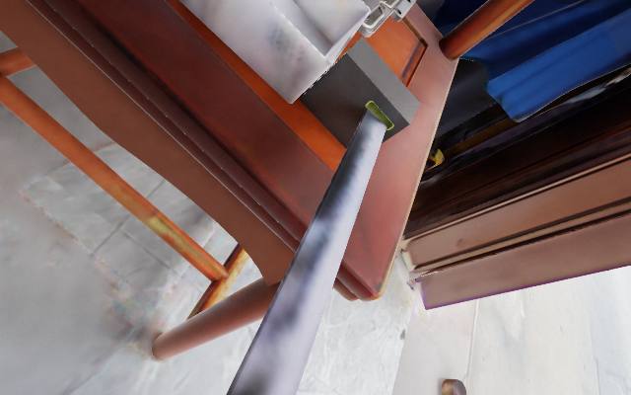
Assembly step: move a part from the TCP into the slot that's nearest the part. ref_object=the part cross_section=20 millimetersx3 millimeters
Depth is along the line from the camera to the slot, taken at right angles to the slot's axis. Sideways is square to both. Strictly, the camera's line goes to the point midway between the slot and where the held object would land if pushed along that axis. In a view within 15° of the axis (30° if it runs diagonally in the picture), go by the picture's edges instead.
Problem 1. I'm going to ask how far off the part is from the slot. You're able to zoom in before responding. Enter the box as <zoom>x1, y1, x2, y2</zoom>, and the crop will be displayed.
<zoom>320, 80, 430, 190</zoom>
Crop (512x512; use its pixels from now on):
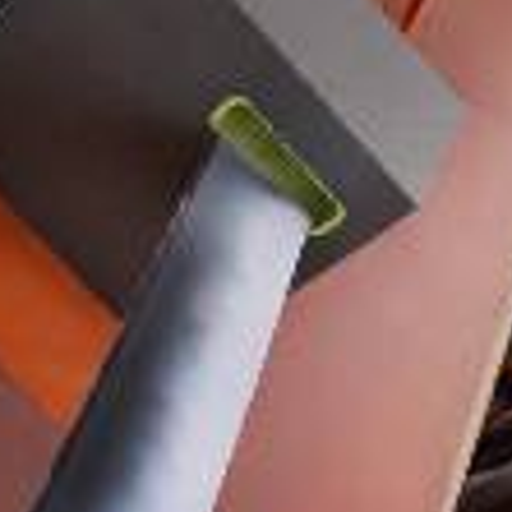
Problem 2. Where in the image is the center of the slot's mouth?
(277, 167)
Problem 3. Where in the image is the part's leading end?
(259, 184)
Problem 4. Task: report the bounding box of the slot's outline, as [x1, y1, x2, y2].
[211, 98, 343, 233]
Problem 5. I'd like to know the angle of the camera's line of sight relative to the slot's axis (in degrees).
33 deg
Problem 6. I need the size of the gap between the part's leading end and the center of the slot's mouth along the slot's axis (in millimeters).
1.3 mm
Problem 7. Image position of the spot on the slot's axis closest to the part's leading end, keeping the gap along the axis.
(275, 171)
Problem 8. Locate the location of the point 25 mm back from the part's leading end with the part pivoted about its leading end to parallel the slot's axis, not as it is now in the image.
(209, 266)
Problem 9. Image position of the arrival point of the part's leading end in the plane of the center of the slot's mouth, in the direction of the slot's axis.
(262, 180)
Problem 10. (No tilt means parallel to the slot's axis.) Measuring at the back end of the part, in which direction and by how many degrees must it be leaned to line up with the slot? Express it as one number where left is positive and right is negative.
+4°
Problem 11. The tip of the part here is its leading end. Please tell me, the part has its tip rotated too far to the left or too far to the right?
Too far to the left.
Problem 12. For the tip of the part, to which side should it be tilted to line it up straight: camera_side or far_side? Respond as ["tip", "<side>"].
["tip", "camera_side"]
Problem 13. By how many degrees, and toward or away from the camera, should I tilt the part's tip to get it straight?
11 degrees, toward the camera.
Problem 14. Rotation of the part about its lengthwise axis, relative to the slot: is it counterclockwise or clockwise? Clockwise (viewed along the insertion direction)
counterclockwise
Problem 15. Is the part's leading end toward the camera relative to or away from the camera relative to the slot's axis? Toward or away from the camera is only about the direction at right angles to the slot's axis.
away
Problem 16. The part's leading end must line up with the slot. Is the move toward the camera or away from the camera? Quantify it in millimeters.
toward, 3.5 mm
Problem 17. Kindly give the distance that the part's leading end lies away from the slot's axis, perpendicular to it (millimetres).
3.6 mm
